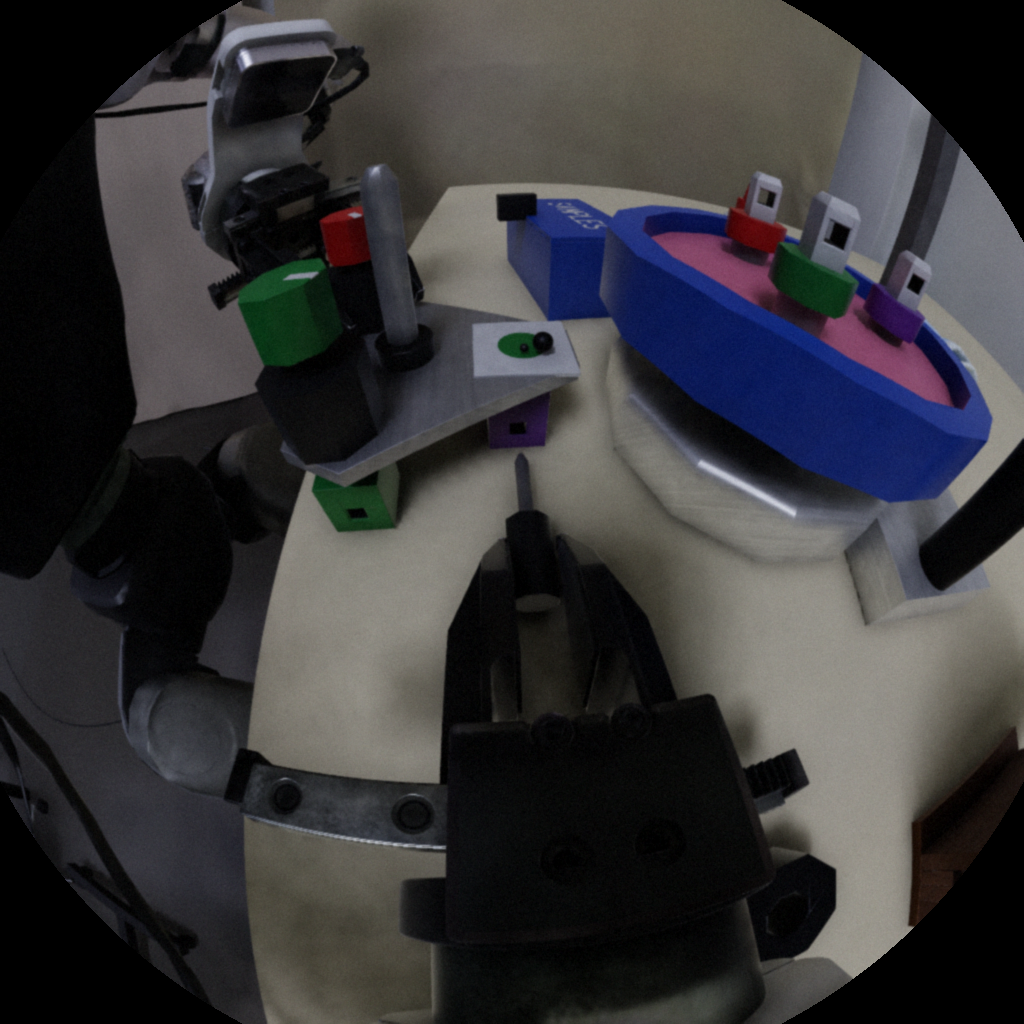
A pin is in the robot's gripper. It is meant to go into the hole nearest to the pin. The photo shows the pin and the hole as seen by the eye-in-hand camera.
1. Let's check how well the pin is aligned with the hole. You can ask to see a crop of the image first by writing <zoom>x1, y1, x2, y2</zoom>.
<zoom>420, 380, 580, 540</zoom>
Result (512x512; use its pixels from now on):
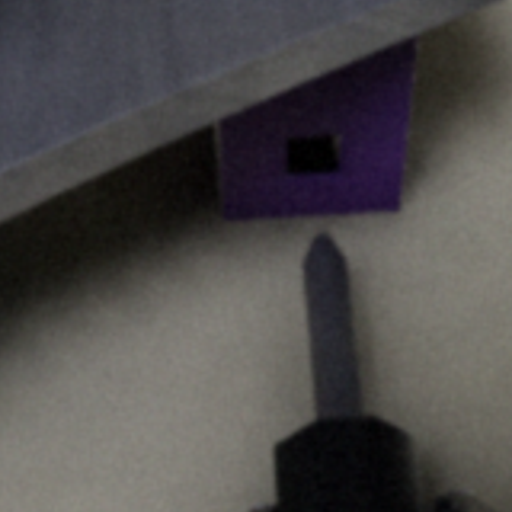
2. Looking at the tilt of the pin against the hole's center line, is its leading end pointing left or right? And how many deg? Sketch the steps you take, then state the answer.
Leading end at (321, 237)
30 mm back along its center line: (344, 461)
If it were straight, that would be at (351, 462)
The difference has a component of 6.3 px left
At about 10.05 px/mm, that's 6.3 / 10.05 = 0.6 mm
Its tail end leans asin(0.6 / 30) = 1° that way, so its leading end points right
Answer: Right, 1°
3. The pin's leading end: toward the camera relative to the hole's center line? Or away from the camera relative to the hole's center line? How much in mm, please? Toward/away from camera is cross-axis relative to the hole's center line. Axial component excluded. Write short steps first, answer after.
Leading end at (321, 237), hole at (313, 158)
Gap along the axis ≈ 10.3 mm
Pushed straight in, it lands at (313, 173)
Its miss has a component of 14.5 px away from the camera
Scale that way ≈ 5.95 px/mm
Offset = 14.5 / 5.95 = 2.4 mm
Answer: Away, 2.4 mm
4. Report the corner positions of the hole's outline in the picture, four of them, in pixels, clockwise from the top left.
(286, 141), (340, 137), (339, 175), (287, 179)
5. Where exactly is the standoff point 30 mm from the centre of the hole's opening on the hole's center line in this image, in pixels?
(341, 364)
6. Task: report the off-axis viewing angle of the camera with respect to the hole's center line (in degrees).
45°
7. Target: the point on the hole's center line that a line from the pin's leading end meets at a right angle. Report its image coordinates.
(322, 223)
